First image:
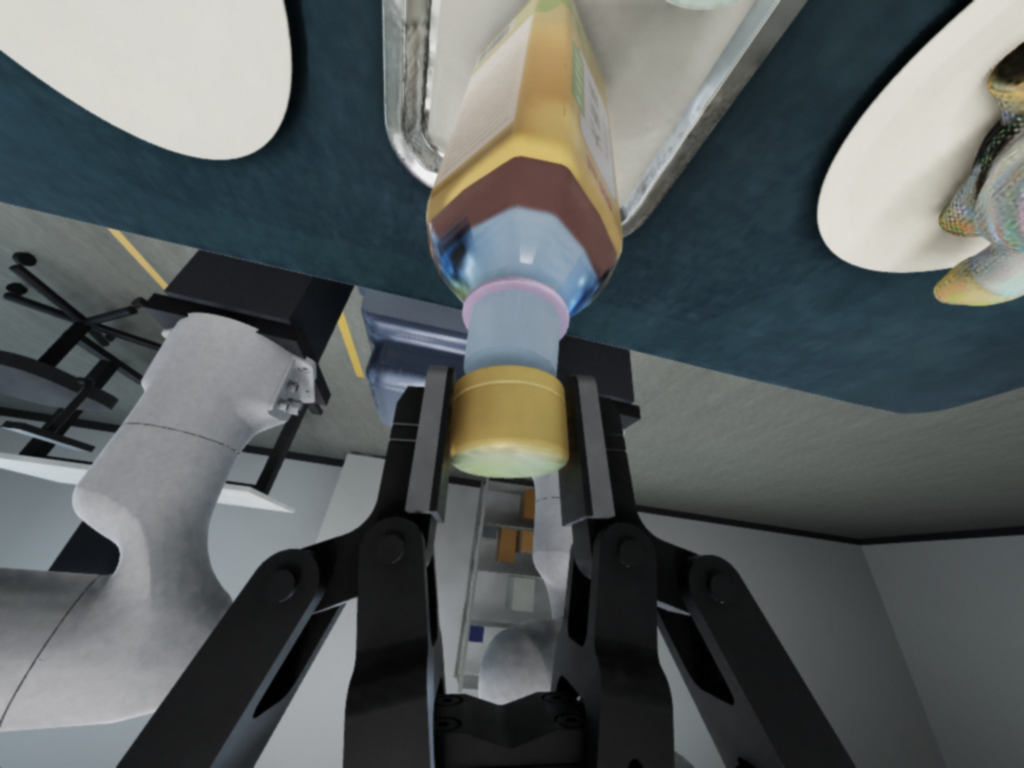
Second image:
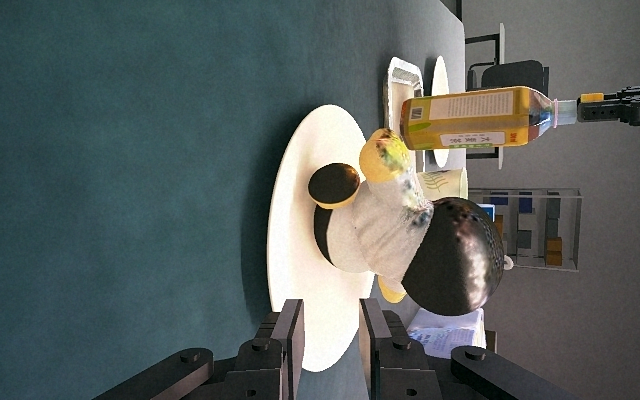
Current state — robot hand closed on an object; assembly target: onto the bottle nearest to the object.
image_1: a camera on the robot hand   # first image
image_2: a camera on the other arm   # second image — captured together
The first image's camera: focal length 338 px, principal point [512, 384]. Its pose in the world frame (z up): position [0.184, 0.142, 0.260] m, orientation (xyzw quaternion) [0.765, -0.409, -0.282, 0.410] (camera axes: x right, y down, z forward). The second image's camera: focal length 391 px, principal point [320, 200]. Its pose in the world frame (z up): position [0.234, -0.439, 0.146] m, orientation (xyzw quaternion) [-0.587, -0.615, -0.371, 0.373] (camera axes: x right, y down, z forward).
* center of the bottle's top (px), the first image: [509, 373]
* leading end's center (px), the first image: [508, 393]
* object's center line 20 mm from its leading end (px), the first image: [508, 460]
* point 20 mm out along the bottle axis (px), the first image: [502, 438]
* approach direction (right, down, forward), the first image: [0.10, -0.86, 0.51]
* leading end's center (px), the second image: [580, 108]
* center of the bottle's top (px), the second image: [575, 111]
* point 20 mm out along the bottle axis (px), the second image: [595, 110]
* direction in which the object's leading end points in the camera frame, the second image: [-0.85, -0.04, 0.53]
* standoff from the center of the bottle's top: 0.46 cm
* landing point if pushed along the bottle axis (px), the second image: [575, 108]
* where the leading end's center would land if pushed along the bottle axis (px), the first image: [510, 380]

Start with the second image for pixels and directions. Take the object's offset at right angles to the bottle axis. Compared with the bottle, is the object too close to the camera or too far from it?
Too close

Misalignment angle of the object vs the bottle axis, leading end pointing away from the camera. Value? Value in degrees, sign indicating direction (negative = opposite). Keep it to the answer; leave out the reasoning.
+6

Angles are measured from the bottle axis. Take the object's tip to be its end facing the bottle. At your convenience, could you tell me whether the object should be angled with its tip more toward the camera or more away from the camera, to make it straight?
Toward
